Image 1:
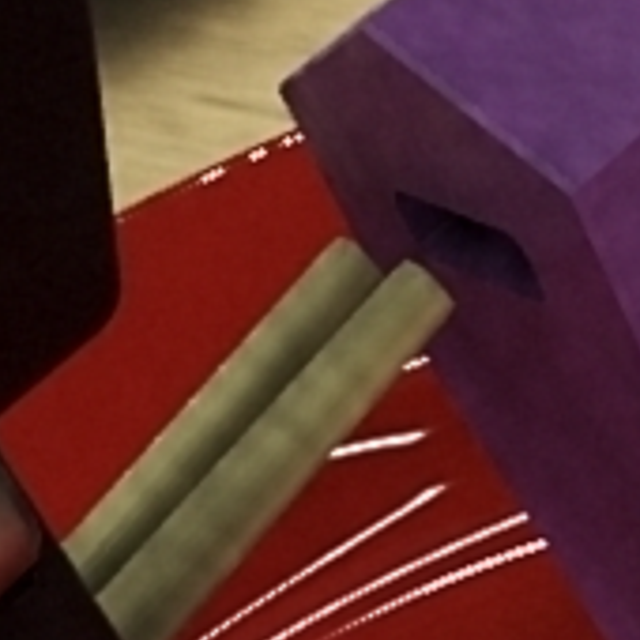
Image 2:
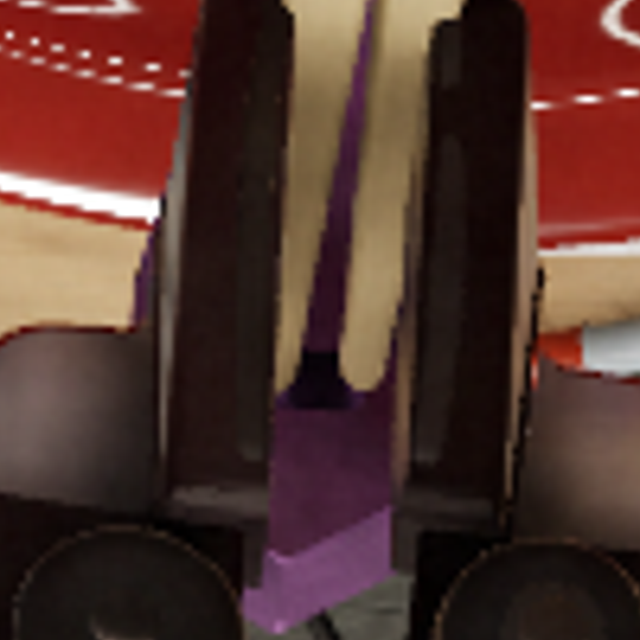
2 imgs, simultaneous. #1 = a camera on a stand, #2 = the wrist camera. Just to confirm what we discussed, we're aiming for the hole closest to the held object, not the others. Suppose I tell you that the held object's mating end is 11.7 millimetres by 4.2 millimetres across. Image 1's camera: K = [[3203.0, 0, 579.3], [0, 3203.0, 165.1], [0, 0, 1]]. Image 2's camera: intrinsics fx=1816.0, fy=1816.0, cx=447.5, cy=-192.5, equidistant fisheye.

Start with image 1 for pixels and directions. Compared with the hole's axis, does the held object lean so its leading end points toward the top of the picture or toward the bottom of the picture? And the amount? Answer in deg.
up, 7.7 degrees

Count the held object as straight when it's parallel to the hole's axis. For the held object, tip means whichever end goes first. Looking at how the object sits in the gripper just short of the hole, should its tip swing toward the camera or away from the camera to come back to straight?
Its tip should swing 6.5° away from the camera.

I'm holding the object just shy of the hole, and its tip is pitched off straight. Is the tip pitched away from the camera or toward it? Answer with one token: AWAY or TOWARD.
TOWARD

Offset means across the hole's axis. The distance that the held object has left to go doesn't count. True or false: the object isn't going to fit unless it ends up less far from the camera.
True

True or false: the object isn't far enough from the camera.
False

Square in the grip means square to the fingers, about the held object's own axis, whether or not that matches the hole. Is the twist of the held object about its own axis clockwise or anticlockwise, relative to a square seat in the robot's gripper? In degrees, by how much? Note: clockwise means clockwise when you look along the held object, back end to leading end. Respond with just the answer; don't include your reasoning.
anticlockwise, 7.4 degrees

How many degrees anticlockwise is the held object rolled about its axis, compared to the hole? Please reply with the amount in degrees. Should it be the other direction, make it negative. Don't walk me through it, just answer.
6.1
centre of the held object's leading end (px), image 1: (395, 271)
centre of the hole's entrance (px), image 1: (467, 246)
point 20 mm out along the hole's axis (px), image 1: (231, 452)
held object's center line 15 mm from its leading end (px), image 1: (236, 454)
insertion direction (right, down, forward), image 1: [0.69, -0.60, 0.41]
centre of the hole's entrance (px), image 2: (291, 378)
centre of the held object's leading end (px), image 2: (317, 371)
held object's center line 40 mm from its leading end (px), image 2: (356, 100)
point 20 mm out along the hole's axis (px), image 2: (300, 301)
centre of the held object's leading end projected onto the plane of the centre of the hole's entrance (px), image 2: (315, 385)
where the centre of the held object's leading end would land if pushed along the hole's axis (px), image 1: (443, 230)
